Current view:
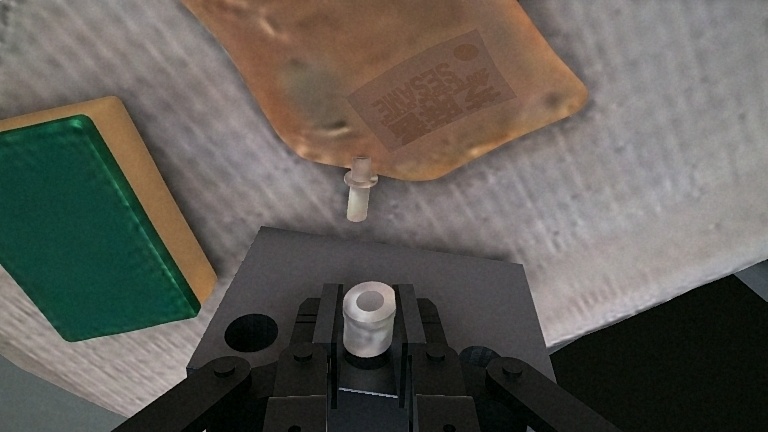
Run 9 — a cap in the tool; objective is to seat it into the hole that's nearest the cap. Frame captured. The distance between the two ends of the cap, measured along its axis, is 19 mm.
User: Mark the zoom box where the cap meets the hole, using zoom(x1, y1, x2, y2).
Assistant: zoom(300, 272, 460, 432)
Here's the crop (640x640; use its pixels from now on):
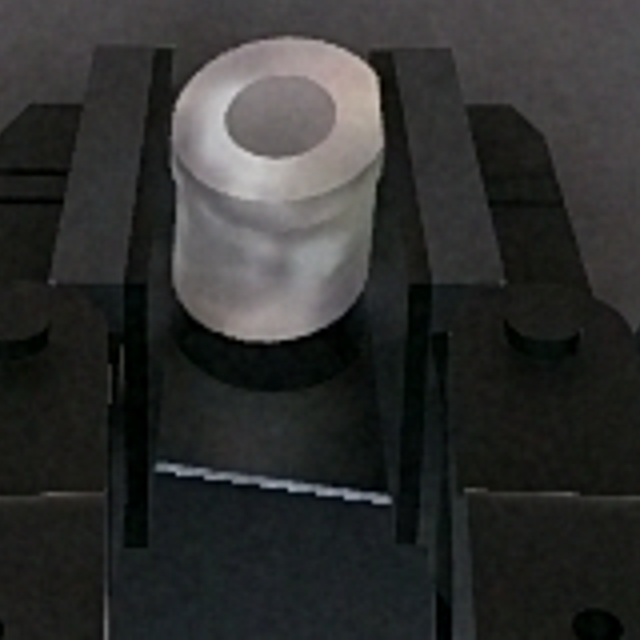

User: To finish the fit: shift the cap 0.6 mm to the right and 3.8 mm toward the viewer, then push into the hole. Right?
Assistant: No. That move goes the wrong way. Tilt the cap's tail end 3 deg to the right, pivoting on its leading end. Move the cap 0.6 mm to the right and 3.8 mm away from the viewer. Then slide it straight in.

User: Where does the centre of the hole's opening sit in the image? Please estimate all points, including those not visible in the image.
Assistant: [268, 307]

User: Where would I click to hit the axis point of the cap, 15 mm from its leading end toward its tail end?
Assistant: [276, 145]

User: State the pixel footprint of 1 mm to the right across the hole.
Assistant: 11.3

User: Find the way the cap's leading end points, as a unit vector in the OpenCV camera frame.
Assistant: [-0.07, 0.83, 0.55]

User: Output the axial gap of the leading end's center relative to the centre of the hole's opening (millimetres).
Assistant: 8.1 mm

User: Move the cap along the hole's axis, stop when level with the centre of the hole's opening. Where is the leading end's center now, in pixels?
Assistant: [256, 339]

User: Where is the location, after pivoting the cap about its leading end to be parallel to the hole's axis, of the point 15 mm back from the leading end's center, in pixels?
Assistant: [286, 142]
